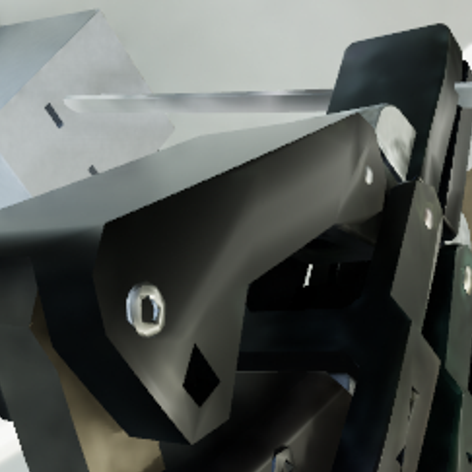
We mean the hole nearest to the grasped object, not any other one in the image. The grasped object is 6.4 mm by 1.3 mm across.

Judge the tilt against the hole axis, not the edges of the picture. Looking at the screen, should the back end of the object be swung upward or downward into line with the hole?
upward

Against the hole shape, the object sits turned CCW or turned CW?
CCW

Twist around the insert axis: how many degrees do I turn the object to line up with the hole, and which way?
16°, clockwise

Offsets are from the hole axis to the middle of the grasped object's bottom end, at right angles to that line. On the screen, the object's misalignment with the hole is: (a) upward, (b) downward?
(a) upward

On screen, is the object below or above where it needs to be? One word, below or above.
above
